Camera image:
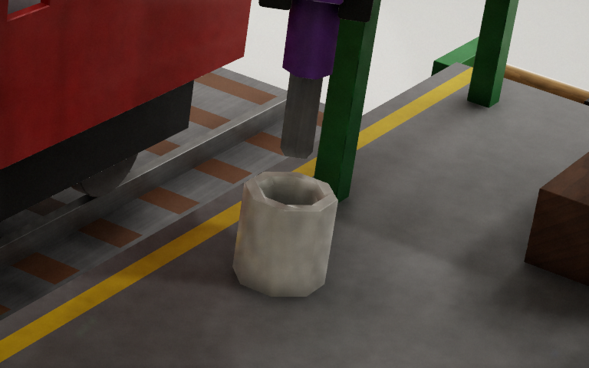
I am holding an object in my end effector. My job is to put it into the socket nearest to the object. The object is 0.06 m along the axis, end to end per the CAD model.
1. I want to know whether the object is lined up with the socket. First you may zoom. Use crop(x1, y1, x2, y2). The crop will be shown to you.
crop(190, 40, 430, 280)
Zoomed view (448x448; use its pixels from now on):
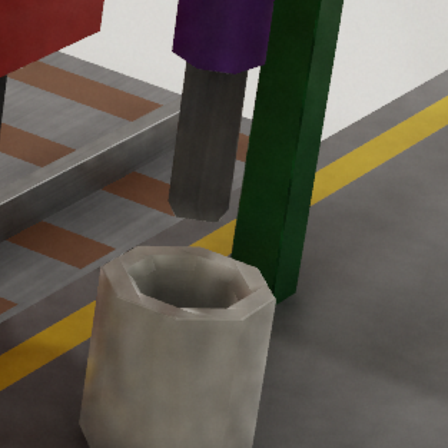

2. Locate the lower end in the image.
(197, 210)

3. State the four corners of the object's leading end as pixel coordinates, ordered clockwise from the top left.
(174, 193), (225, 200), (221, 227), (170, 219)

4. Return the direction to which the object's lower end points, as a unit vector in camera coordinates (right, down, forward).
[-0.11, 0.84, 0.53]

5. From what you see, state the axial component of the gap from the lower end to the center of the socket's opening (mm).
10.7 mm

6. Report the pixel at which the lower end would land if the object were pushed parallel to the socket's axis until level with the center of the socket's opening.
(186, 283)

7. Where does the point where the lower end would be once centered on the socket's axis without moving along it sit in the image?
(199, 208)

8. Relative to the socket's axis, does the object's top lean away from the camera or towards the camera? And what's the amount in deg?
Towards, 7°

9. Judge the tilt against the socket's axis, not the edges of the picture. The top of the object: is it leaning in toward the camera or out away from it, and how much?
In toward the camera, 7 degrees

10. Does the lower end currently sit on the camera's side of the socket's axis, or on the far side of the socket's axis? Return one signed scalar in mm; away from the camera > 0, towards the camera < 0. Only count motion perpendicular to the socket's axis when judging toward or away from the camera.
-0.7

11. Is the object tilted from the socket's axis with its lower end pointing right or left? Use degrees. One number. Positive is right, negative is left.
1

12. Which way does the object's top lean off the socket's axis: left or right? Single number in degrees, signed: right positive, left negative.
-1

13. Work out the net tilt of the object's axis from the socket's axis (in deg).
7°
